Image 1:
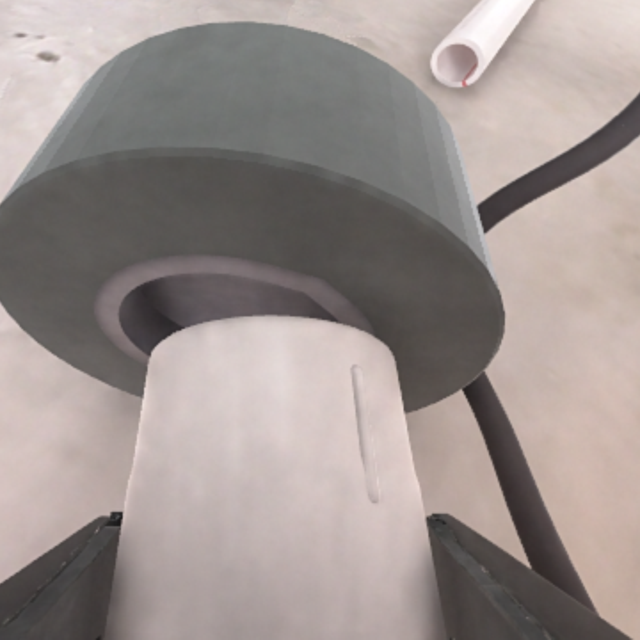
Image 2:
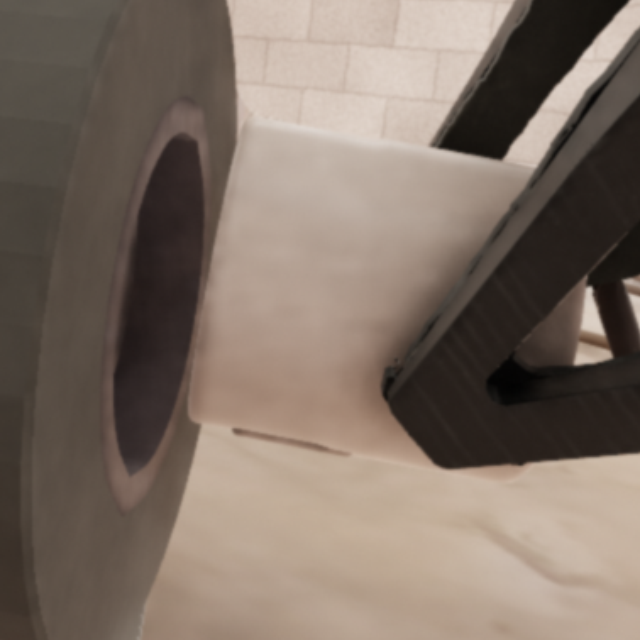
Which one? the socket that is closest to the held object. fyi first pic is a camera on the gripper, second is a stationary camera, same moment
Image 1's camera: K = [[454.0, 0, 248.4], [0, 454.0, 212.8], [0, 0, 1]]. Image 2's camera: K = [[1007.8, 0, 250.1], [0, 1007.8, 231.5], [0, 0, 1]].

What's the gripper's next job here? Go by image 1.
Tilt the held object's tail end 7.0° left and 4.7° towards the camera, pivoting on its leading end. Shift the held object 7.5 mm left and 3.6 mm away from the camera. Then push it straight in.
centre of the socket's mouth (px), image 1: (232, 340)
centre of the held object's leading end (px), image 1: (270, 363)
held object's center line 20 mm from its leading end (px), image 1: (272, 498)
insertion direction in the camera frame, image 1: [0.14, -0.73, 0.67]
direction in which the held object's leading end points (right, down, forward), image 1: [0.02, -0.80, 0.61]
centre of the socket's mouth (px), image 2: (165, 300)
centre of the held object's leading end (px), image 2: (216, 267)
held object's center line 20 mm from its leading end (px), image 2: (362, 294)
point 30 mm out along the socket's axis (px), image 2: (398, 333)
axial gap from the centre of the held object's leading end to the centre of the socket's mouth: 4.9 mm
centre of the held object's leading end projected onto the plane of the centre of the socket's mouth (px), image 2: (181, 262)
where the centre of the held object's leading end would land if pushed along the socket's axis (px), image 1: (273, 337)
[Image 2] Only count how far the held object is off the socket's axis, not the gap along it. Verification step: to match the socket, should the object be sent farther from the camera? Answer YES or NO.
NO
